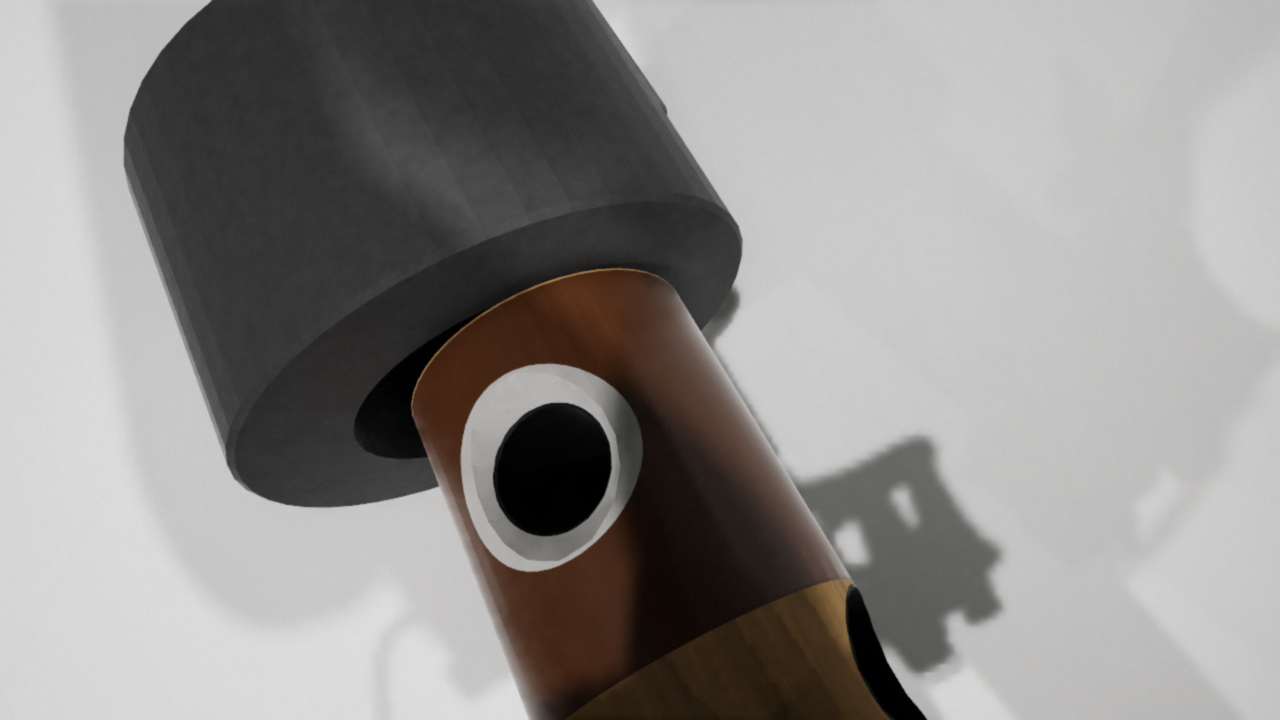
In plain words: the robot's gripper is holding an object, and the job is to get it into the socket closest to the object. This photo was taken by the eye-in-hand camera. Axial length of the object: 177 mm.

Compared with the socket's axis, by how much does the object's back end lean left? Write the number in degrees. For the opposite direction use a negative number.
1

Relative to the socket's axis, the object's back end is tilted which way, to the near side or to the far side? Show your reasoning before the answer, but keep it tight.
If it were straight, the object would be seen about 69° from end-on
It's seen about 61° from end-on
Its back end leans 69 - 61 = 8° to the near side, so its leading end points to the far side
So: Near side

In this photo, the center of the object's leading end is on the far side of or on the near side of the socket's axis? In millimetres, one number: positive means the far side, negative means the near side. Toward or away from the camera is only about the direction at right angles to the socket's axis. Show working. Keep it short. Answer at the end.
Leading end at [553, 367], socket at [513, 376]
Gap along the axis ≈ 3.0 mm
Pushed straight in, it lands at [541, 344]
Its miss has a component of 15.8 px to the near side
Scale that way ≈ 3.5 px/mm
Offset = 15.8 / 3.5 = 4.5 mm
So: -4.5

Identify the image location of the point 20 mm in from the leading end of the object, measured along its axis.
[636, 535]

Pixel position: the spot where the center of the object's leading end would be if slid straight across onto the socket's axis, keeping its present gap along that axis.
[524, 399]

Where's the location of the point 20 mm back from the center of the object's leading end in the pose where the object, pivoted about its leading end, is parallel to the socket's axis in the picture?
[643, 539]
